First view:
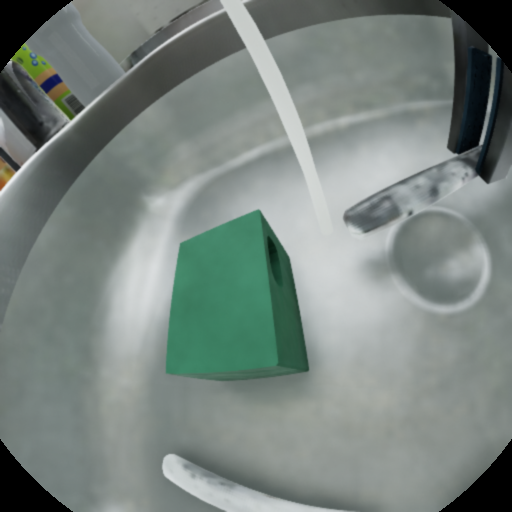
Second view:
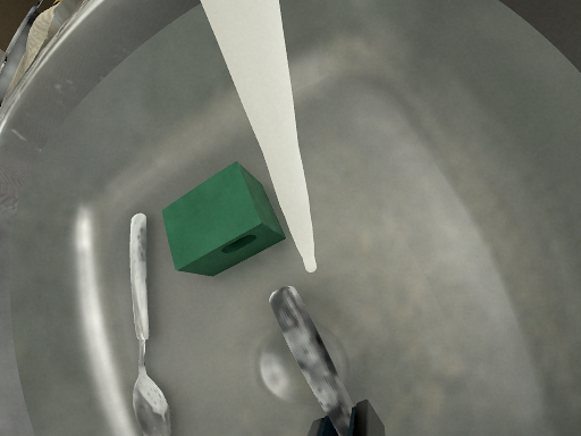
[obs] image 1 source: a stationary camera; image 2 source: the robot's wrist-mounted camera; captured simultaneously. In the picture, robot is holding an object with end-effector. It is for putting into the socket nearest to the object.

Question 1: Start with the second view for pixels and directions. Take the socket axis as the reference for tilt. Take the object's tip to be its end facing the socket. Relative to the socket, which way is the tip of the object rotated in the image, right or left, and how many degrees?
Left, 2 degrees
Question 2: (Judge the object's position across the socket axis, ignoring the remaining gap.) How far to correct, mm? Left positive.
11.4 mm
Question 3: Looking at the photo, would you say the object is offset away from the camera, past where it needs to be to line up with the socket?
Yes
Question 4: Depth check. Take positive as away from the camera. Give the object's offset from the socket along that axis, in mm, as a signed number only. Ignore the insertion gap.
+3.2
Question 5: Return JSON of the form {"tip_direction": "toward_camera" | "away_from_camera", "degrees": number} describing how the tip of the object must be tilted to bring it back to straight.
{"tip_direction": "toward_camera", "degrees": 7}
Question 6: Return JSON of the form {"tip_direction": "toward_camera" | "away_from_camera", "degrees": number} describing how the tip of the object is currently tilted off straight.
{"tip_direction": "away_from_camera", "degrees": 7}
